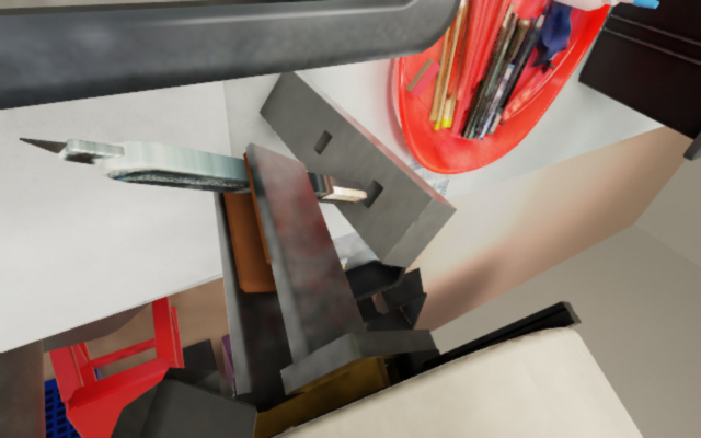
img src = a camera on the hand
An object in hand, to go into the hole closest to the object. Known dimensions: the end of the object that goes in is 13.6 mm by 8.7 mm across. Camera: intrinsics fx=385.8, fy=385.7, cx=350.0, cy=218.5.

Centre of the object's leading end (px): [356, 194]
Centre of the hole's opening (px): [371, 193]
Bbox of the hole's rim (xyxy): [359, 178, 384, 209]
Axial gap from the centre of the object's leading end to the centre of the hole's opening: 2 mm
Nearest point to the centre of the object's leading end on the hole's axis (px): [368, 193]
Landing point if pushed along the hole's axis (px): [359, 195]

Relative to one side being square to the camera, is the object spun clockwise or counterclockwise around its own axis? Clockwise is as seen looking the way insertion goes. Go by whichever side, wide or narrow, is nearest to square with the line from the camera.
Counterclockwise

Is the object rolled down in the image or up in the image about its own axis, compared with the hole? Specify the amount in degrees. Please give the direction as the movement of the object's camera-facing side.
33° down

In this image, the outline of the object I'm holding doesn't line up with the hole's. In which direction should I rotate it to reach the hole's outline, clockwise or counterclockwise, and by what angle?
Counterclockwise, 33°.

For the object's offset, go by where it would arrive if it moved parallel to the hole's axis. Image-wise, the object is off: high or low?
Low

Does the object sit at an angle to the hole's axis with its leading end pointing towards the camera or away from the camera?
Away

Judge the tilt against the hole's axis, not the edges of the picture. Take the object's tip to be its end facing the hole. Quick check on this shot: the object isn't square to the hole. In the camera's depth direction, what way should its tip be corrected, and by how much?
Toward the camera, 8°

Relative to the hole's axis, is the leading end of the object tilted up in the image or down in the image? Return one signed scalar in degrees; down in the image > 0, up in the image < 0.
-6

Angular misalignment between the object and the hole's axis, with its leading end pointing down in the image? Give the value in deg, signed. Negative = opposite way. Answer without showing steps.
-6

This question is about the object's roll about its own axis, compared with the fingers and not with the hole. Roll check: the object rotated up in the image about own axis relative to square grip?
No

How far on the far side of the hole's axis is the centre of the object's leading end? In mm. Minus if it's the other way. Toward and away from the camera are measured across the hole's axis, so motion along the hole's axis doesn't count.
8
